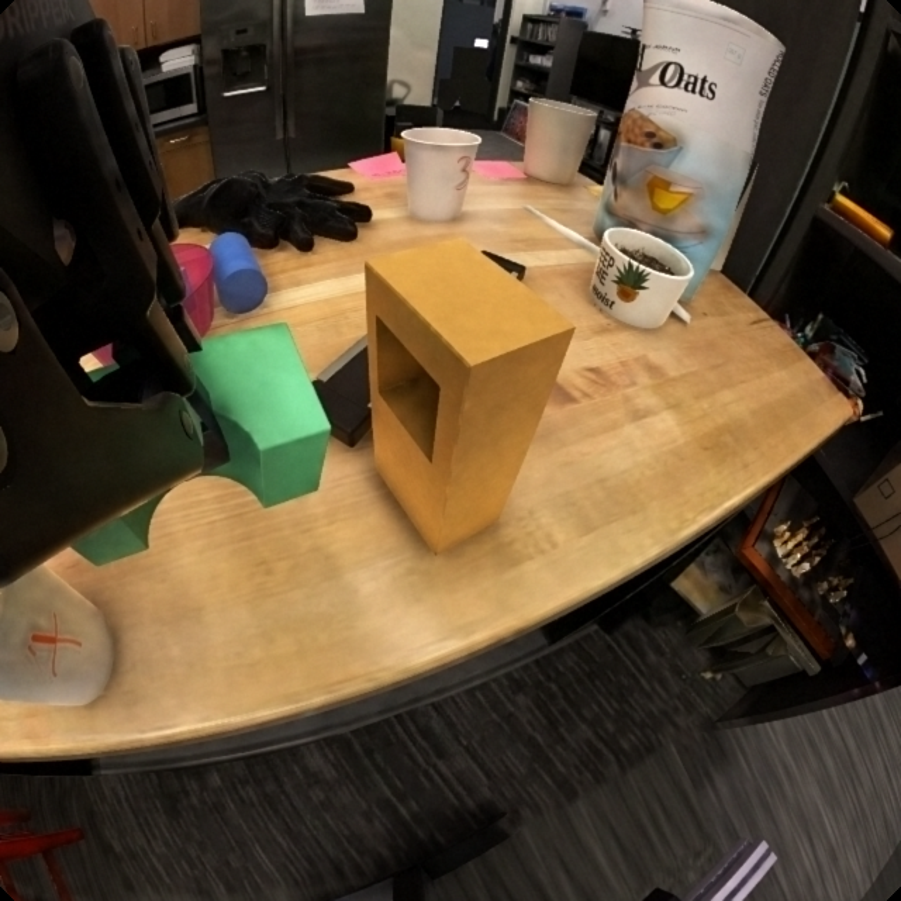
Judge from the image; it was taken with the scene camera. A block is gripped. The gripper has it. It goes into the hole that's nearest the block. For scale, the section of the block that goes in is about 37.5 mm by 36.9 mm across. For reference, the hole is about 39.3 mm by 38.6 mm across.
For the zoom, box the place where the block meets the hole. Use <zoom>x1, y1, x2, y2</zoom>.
<zoom>150, 220, 540, 610</zoom>
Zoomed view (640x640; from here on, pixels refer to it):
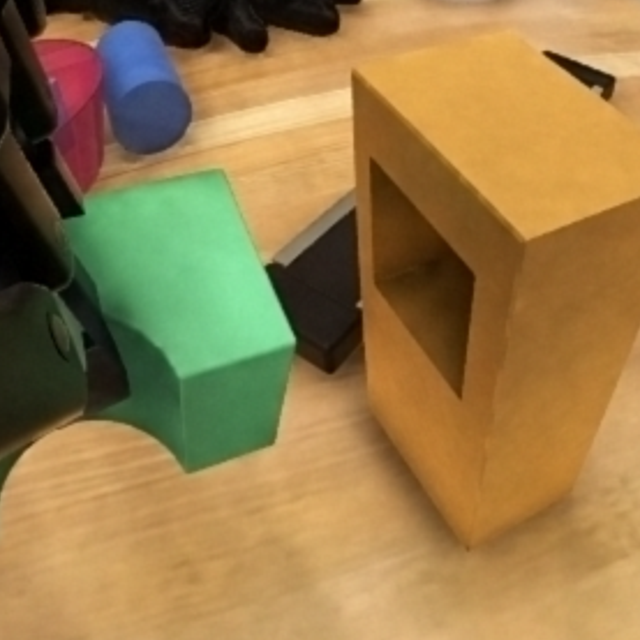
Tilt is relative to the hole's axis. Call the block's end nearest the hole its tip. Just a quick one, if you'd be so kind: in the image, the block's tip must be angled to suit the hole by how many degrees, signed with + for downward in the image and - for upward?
-8°
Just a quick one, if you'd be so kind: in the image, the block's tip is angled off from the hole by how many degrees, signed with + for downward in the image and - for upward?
+8°
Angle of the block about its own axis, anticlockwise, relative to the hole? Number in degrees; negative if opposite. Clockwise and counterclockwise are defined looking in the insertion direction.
-12
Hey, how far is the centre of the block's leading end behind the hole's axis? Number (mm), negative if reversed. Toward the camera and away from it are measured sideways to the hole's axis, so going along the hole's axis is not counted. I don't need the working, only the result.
-9
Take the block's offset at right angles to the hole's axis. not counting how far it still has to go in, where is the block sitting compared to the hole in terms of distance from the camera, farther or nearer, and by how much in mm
nearer, 9 mm
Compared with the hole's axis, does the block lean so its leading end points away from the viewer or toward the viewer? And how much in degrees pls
Away, 7 degrees
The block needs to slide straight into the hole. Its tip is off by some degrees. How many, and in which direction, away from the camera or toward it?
7 degrees, away from the camera.
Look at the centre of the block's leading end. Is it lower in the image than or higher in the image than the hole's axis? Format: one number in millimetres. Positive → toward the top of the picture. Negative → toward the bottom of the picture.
7
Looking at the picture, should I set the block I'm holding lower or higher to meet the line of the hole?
lower
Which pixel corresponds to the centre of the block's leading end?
[248, 311]
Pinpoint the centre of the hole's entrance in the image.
[415, 280]
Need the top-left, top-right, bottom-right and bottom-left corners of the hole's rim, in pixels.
[369, 154], [475, 274], [461, 401], [373, 284]
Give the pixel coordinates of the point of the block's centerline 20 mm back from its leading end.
[141, 341]
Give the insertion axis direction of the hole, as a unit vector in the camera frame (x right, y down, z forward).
[0.82, -0.41, 0.39]
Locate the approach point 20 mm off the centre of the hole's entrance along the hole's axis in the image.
[327, 317]
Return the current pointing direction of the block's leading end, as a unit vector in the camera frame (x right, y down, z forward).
[0.81, -0.28, 0.52]
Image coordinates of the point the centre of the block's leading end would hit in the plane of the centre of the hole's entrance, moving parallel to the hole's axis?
[419, 242]
